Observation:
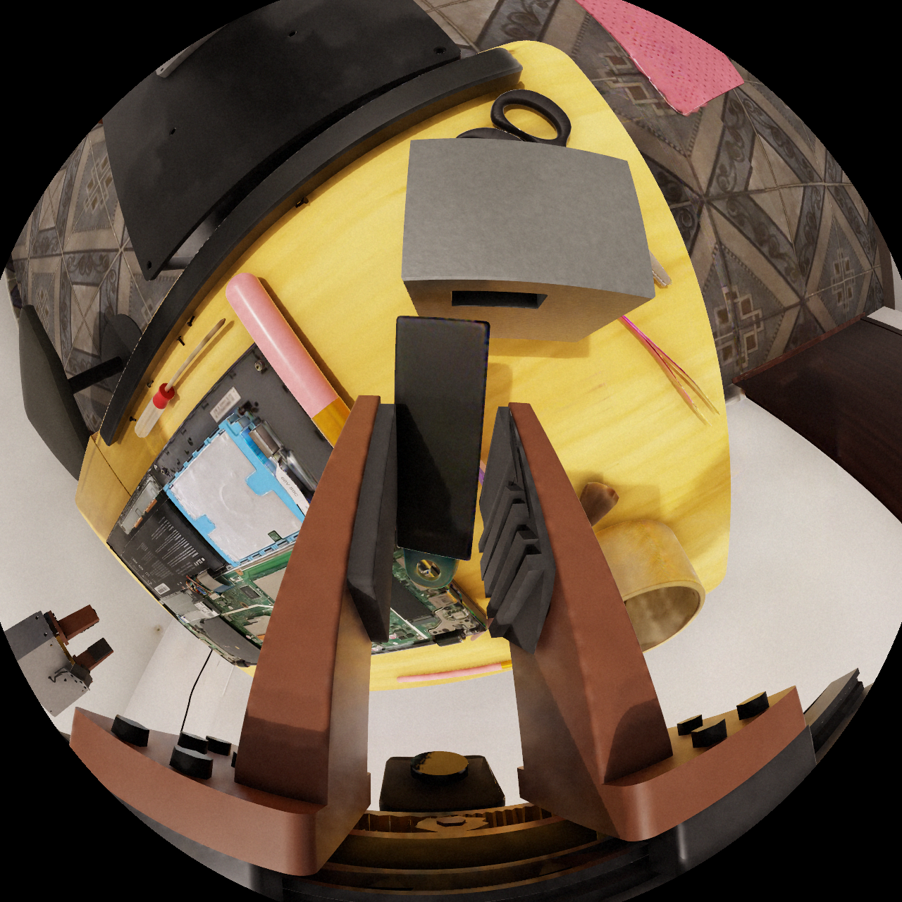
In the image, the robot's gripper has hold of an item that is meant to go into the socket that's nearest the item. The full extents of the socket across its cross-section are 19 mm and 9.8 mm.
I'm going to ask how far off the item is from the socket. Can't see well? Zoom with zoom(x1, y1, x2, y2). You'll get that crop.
zoom(290, 170, 800, 680)
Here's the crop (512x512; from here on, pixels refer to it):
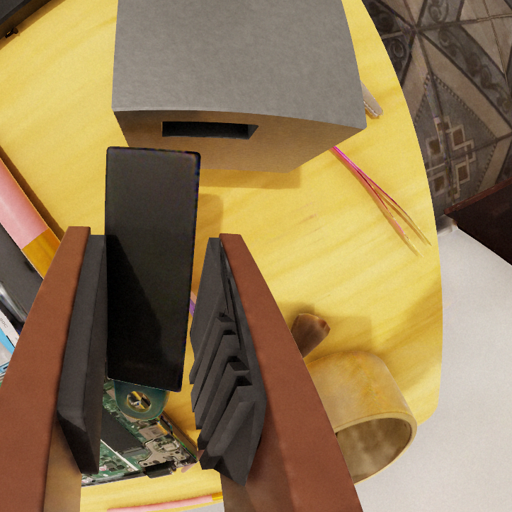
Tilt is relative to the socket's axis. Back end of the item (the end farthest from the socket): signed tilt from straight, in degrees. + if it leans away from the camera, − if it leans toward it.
14°
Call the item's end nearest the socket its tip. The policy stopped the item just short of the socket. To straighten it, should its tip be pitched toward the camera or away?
Its tip should be pitched away from the camera.
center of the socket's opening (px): (208, 130)
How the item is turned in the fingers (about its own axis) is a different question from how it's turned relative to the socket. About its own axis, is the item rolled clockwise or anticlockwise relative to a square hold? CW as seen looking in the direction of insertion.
anticlockwise
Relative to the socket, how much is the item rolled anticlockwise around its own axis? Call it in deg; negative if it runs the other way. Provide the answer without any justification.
4
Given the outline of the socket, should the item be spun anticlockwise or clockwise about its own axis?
clockwise
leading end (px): (155, 148)
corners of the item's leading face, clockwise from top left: (105, 145), (201, 151), (200, 152), (116, 147)
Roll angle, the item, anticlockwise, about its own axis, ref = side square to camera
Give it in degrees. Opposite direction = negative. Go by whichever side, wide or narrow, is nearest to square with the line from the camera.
7
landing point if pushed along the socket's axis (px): (155, 128)
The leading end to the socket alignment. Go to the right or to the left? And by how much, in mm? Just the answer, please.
right, 11 mm
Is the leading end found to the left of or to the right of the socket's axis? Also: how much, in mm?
left, 11 mm
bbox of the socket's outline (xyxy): [161, 121, 259, 139]
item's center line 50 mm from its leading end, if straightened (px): (155, 390)
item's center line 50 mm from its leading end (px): (143, 363)
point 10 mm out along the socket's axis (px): (209, 177)
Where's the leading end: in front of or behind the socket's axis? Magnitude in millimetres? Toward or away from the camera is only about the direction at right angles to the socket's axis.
in front, 1 mm
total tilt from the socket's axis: 14 degrees
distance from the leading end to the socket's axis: 11 mm
